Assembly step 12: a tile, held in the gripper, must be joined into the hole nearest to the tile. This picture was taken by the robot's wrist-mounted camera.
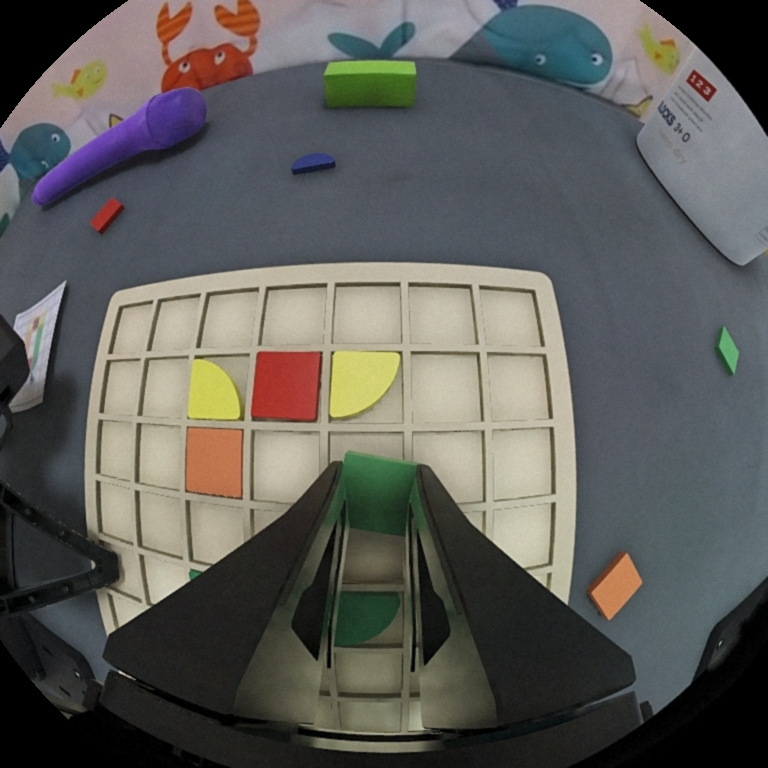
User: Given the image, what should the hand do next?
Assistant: Tilt the tile's rear end 11.7 degrees up in the image, pivoting on its leading end. Roll it 10.7 degrees counterclockwise, as seen from its rear end. Move the tile 4.3 mm left and 7.4 mm up in the image. Then push it straight in.

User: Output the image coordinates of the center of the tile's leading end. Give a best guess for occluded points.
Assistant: (378, 492)

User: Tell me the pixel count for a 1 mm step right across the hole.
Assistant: 2.9

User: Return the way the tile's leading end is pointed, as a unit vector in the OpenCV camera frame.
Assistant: [0.00, 0.02, 1.00]

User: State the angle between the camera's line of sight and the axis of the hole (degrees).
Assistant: 3.9 degrees

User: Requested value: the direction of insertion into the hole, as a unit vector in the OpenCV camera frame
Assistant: [-0.01, 0.22, 0.98]

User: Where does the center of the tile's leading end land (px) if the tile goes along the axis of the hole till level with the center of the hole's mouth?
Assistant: (378, 490)
